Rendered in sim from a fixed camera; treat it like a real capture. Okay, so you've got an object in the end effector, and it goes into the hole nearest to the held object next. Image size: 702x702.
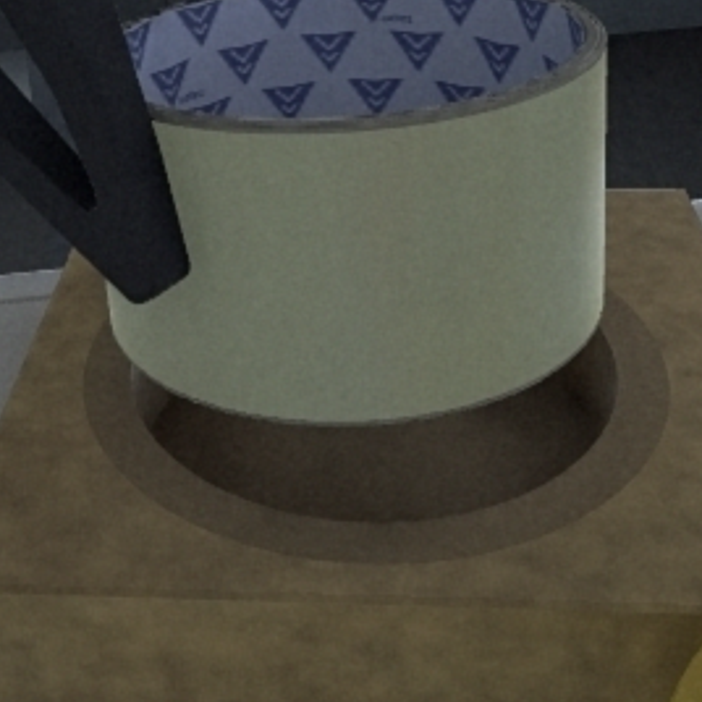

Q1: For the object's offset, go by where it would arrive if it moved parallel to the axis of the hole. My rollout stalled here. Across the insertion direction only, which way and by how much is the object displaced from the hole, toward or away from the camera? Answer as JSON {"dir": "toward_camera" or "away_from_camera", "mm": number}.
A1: {"dir": "toward_camera", "mm": 7}
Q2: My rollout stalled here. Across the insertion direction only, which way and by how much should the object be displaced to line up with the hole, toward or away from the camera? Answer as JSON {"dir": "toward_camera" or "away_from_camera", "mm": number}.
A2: {"dir": "away_from_camera", "mm": 7}
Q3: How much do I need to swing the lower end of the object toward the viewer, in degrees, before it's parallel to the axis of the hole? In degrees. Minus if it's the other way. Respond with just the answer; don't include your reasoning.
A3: -4
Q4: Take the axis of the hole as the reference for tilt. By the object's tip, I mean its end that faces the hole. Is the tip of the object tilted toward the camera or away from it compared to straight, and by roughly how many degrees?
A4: Toward the camera, 4°
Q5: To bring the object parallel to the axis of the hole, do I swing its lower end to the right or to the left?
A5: left
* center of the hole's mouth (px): (369, 354)
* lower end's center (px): (352, 290)
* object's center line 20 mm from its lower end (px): (345, 182)
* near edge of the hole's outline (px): (373, 522)
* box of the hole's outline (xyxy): [132, 236, 617, 522]
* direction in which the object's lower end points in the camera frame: [0.08, 0.94, 0.32]
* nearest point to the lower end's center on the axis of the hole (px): (368, 270)
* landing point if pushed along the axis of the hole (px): (354, 375)
